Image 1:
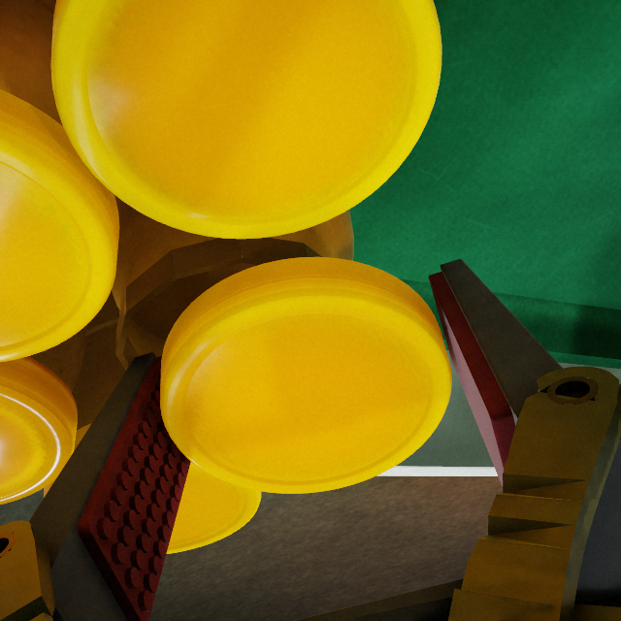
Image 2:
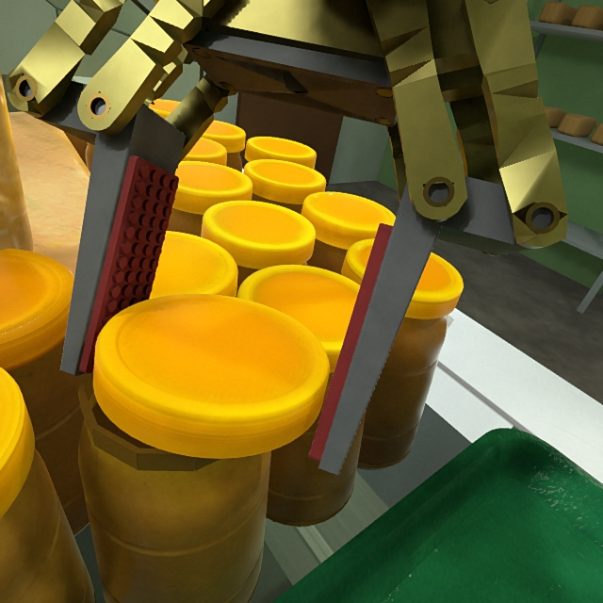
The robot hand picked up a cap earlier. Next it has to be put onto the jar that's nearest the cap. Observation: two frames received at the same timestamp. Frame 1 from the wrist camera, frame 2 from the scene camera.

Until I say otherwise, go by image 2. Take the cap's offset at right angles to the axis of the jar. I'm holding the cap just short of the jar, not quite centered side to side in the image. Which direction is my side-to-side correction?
Leftward.
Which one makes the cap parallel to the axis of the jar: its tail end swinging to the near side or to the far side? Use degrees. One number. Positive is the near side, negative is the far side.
+9
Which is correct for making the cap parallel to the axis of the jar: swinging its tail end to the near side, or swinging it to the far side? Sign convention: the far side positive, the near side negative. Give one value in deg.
-9
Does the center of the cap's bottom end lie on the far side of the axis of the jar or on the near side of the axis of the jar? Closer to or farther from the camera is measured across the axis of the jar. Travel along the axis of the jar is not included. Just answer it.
near side
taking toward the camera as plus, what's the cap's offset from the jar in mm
+8.0 mm
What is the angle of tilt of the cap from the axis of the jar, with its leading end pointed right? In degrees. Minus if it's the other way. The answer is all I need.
-3
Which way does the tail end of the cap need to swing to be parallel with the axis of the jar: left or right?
left
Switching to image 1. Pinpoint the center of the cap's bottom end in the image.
(304, 371)
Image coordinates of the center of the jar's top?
(240, 345)
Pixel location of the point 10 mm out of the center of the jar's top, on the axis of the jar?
(245, 383)
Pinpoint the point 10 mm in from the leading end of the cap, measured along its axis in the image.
(308, 407)
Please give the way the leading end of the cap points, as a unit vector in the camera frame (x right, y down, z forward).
[-0.10, -0.64, 0.76]
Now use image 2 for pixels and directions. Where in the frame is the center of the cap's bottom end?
(215, 373)
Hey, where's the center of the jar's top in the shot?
(180, 377)
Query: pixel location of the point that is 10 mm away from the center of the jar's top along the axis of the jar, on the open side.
(181, 351)
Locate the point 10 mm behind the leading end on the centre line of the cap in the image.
(220, 342)
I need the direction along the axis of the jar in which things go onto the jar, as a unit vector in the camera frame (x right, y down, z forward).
[-0.18, 0.82, 0.55]
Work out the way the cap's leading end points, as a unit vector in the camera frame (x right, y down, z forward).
[-0.21, 0.89, 0.40]
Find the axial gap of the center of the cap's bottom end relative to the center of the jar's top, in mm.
9.6 mm
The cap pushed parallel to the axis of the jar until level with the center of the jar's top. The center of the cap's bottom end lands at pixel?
(213, 398)
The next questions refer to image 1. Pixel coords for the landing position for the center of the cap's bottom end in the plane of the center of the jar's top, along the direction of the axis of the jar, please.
(297, 336)
